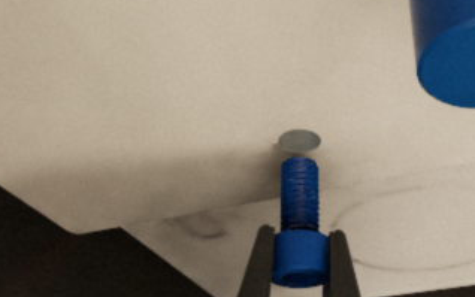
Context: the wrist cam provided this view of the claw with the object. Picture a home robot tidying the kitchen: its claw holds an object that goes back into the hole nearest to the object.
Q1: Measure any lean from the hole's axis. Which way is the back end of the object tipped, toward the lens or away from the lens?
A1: Away from the lens
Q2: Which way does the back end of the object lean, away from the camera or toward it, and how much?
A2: Away from the camera, 4 degrees.
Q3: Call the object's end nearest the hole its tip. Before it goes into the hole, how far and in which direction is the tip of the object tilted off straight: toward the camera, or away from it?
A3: 4° toward the camera
